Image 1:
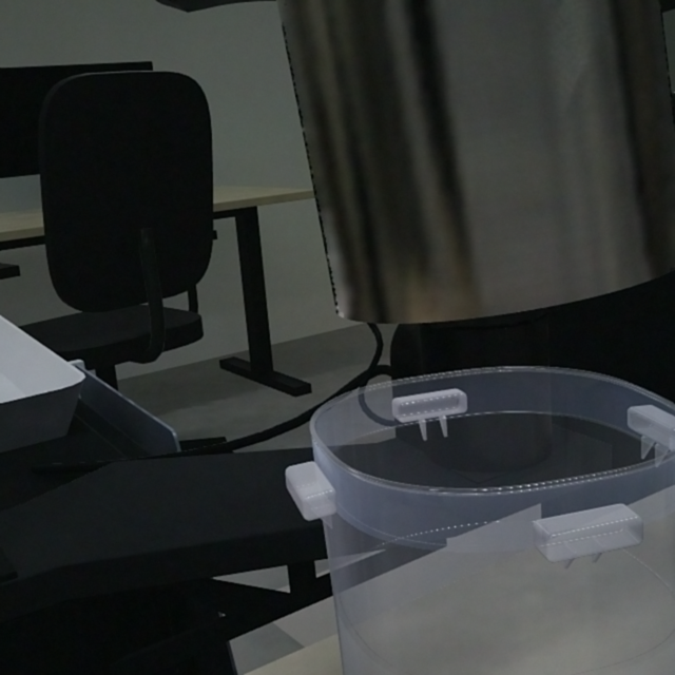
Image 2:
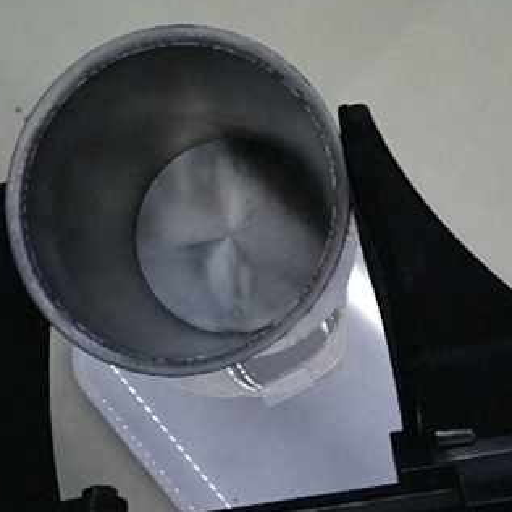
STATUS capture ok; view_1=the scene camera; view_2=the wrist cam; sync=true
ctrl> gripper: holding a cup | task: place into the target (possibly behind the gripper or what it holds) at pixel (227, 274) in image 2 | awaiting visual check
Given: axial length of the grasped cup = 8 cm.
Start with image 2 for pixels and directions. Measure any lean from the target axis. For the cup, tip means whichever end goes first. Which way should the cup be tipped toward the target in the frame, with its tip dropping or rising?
dropping
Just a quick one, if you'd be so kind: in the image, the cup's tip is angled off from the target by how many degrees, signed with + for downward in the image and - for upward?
-6°
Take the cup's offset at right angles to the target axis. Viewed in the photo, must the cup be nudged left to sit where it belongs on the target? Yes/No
Yes
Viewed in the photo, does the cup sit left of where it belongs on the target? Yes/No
No
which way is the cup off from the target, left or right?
right
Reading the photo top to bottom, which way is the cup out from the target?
Toward the top
